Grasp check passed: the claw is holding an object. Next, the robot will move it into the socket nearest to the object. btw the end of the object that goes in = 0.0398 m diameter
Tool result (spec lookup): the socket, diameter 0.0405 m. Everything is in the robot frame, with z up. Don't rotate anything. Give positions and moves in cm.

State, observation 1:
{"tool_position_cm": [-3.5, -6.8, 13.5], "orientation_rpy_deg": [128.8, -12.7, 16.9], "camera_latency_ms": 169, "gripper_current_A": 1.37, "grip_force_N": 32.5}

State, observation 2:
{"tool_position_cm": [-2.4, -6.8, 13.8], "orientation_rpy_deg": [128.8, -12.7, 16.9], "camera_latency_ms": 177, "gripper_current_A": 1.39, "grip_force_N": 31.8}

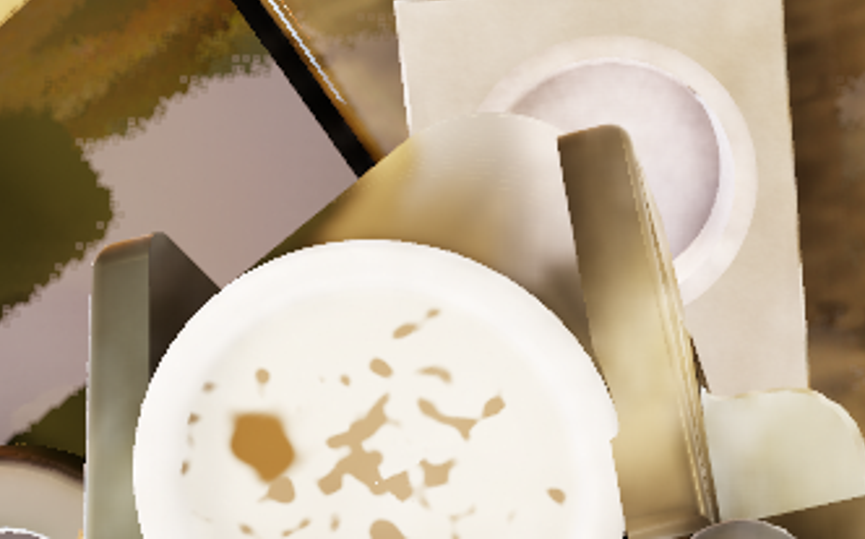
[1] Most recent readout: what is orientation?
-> [128.8, -12.7, 16.9]
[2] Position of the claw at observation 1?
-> [-3.5, -6.8, 13.5]
